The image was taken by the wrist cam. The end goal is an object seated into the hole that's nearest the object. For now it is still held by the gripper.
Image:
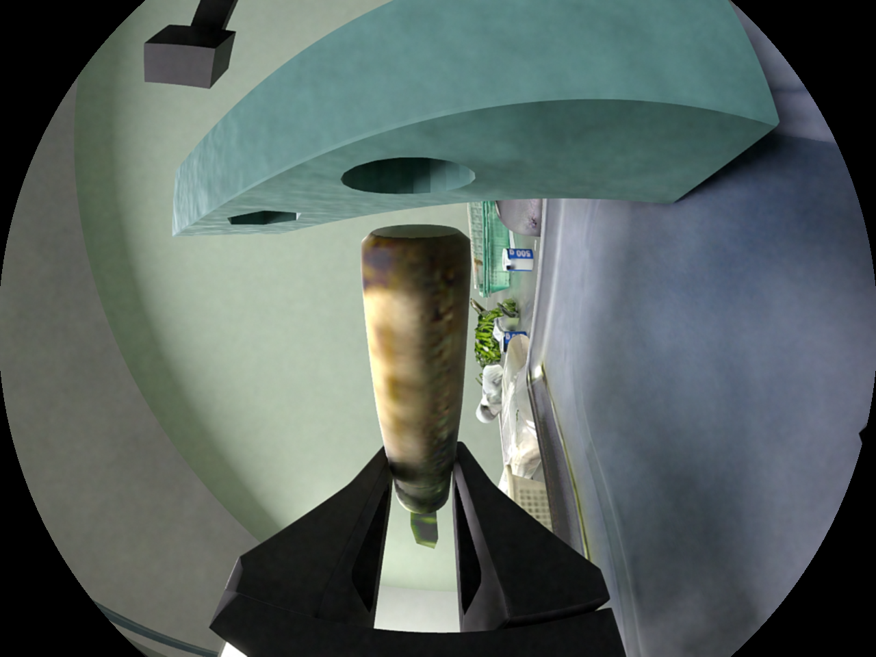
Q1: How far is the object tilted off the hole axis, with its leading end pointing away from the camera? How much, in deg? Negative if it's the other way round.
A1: -15
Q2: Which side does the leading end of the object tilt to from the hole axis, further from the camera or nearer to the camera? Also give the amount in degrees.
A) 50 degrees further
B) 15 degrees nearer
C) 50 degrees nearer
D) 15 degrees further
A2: B
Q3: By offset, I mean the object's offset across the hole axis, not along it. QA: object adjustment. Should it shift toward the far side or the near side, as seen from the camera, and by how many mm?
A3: Far side, 3 mm
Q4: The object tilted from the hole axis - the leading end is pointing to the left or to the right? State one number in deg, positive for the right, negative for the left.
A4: 0
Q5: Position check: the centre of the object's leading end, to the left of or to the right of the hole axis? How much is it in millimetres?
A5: Right, 2 mm
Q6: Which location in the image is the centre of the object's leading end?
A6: [415, 230]
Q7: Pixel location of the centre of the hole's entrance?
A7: [408, 179]
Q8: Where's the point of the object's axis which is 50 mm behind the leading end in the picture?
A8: [419, 401]
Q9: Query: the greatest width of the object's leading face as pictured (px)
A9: 104 px
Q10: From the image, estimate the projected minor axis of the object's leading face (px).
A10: 16 px
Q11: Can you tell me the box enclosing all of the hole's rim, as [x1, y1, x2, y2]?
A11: [341, 157, 475, 193]
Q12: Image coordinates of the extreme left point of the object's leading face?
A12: [363, 231]
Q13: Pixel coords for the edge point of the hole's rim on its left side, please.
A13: [342, 183]
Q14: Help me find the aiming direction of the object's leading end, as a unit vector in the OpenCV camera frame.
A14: [0.01, -0.89, -0.46]
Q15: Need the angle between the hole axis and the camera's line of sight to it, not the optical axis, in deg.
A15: 74 degrees
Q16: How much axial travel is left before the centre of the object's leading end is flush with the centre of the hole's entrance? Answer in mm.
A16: 13 mm
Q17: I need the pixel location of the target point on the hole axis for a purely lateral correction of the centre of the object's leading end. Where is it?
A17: [408, 231]
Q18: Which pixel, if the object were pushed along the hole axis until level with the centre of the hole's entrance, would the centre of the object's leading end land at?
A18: [415, 176]
